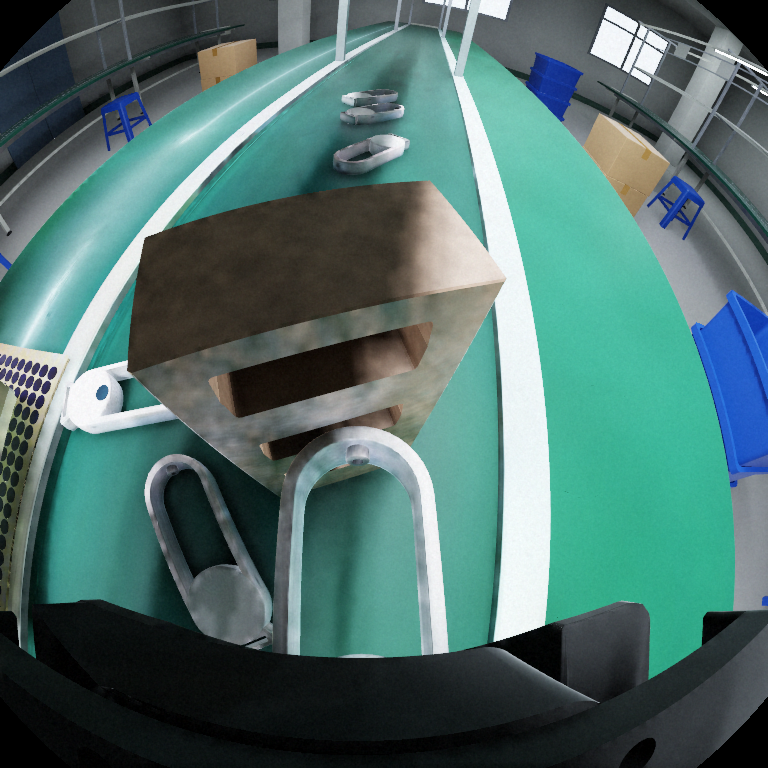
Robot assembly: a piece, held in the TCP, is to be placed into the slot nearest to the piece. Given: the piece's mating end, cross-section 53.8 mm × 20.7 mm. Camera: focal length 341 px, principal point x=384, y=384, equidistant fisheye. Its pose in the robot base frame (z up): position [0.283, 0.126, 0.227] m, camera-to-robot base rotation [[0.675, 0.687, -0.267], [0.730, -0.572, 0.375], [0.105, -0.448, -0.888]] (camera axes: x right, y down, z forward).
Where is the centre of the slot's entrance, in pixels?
x=333, y=434
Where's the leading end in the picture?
x=357, y=436
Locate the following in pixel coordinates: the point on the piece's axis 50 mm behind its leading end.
x=358, y=563
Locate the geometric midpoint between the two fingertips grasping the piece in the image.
x=361, y=677
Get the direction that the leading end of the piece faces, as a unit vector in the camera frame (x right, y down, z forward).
[-0.04, -0.79, 0.62]
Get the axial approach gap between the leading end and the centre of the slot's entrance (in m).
0.004 m
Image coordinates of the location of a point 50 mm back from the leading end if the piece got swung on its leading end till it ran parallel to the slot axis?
x=401, y=556
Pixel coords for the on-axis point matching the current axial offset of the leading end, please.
x=336, y=443
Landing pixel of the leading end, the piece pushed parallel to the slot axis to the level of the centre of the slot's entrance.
x=354, y=427
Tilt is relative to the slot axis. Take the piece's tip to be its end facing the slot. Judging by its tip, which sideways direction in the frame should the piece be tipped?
Left
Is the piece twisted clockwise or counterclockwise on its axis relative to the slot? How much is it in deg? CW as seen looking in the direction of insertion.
0 degrees
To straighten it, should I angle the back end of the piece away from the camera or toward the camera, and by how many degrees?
Away from the camera, 14 degrees
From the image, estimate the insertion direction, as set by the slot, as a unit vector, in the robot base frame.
[-0.92, 0.39, 0.00]
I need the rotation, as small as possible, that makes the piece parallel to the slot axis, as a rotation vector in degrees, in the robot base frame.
[5, 11, 19]
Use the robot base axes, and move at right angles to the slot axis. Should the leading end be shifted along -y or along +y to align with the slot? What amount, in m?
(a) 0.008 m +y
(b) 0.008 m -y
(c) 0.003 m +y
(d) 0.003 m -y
b
